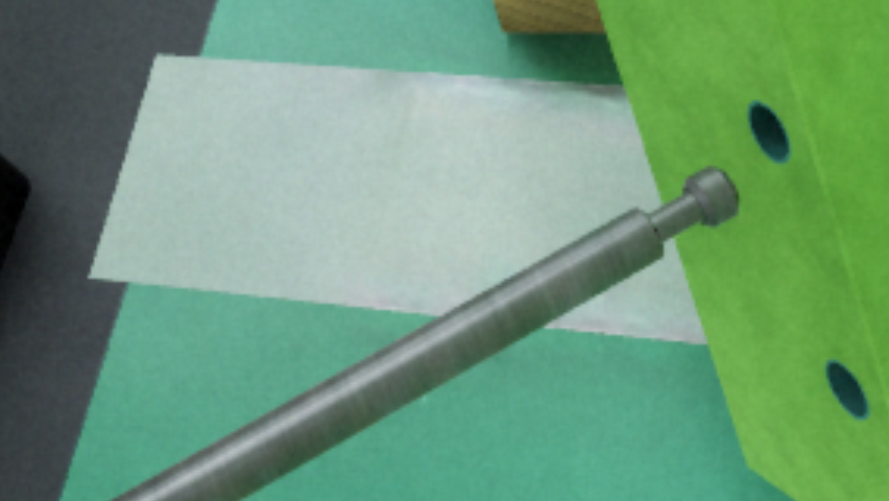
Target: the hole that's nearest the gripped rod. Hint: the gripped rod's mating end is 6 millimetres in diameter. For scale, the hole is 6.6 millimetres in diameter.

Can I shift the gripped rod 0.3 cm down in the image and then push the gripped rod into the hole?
No. That move goes the wrong way. Tilt the gripped rod's tail end 2.5 degrees up in the image and 5.6 degrees towards the camera, pivoting on its leading end. Move the gripped rod 0.3 cm up in the image. Then push it straight in.
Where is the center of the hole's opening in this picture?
(768, 132)
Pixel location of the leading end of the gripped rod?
(727, 187)
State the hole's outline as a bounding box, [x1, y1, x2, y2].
[750, 104, 787, 160]
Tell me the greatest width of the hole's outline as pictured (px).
61
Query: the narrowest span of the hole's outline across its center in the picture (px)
28
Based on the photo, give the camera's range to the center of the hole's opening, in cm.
14.4 cm
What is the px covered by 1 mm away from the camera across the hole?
4.3
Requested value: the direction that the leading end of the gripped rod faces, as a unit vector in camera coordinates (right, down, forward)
[0.86, -0.43, 0.27]
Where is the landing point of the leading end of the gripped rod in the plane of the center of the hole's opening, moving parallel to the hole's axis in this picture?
(781, 160)
